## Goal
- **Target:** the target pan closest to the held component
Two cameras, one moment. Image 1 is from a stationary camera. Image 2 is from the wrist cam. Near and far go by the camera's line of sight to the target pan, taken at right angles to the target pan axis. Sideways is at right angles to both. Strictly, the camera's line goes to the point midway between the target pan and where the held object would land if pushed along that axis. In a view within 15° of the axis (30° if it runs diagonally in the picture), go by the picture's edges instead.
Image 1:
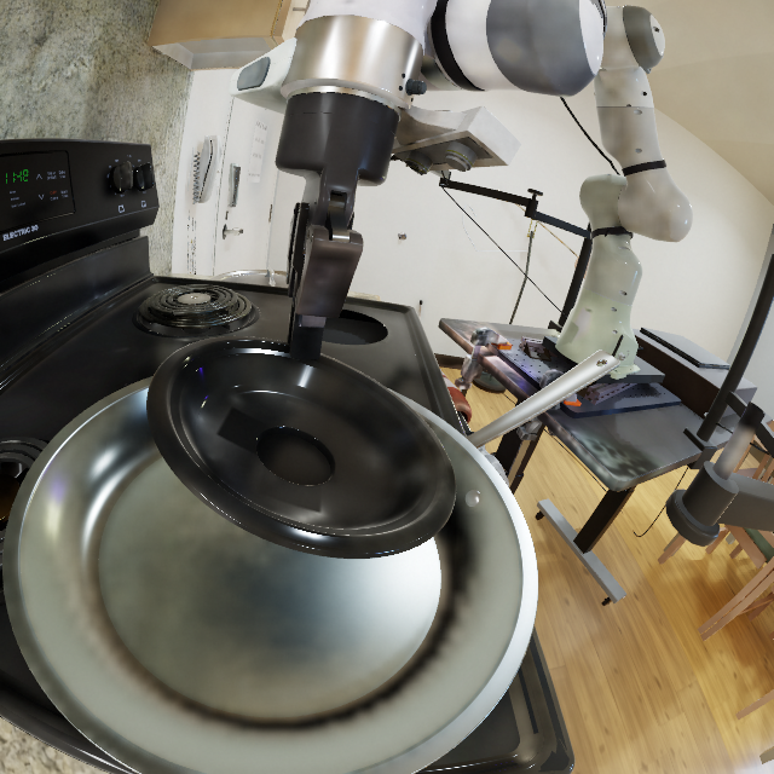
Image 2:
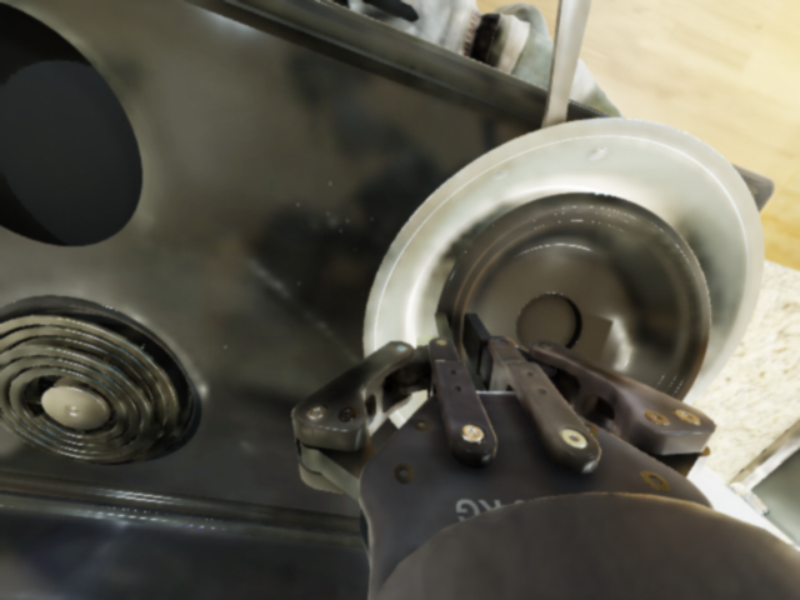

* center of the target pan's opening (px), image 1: [271, 493]
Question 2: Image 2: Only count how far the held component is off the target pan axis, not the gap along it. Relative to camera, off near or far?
Near
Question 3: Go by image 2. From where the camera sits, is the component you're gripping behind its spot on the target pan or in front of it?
In front
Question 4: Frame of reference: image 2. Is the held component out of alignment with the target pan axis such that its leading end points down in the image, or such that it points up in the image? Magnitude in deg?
down, 13°
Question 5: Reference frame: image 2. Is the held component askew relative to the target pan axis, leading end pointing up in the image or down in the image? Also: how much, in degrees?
down, 13°
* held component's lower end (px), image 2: [545, 324]
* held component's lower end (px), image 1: [293, 460]
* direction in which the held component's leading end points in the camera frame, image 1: [-0.43, 0.83, 0.36]
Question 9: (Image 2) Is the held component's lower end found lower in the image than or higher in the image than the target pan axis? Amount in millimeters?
higher, 0.9 mm
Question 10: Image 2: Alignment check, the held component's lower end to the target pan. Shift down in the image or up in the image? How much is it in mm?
down, 0.9 mm
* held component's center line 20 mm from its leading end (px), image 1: [304, 434]
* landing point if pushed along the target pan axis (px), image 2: [539, 320]
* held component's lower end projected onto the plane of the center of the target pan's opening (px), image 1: [293, 470]
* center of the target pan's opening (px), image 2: [557, 336]
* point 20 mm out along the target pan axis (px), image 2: [572, 349]
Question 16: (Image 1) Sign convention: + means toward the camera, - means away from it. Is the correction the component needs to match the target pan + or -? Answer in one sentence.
The correction is +.
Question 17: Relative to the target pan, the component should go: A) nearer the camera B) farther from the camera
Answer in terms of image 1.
A
